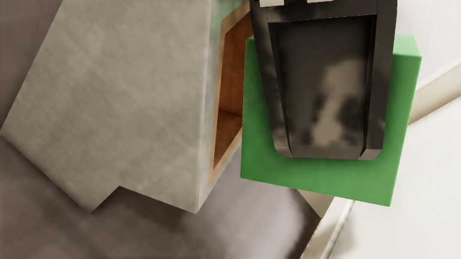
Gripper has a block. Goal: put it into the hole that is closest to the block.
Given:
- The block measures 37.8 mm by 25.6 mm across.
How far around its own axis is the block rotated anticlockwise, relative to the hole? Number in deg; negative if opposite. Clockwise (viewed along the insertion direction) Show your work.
Across its leading end, its midline runs from (252, 158) to (259, 30)
Matched to the hole, that would run from (256, 152) to (255, 33)
So it's rolled about 11° clockwise
Final answer: -11

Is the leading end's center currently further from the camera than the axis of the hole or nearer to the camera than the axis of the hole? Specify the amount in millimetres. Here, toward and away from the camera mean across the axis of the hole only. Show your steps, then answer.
Leading end at (255, 98), hole at (238, 84)
Gap along the axis ≈ 5.7 mm
Pushed straight in, it lands at (236, 93)
Its miss has a component of 0.5 px further from the camera
Scale that way ≈ 0.9 px/mm
Offset = 0.5 / 0.9 = 0.6 mm
Final answer: Further, 0.6 mm

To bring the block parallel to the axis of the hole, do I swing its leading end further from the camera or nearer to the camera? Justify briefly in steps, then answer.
If it were straight, the block would be seen about 78° from end-on
It's seen about 76° from end-on
Its back end leans 78 - 76 = 2° nearer to the camera, so its leading end points further from the camera
Final answer: Nearer
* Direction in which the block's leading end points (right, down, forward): [-0.95, -0.15, 0.29]
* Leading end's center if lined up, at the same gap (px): (257, 90)
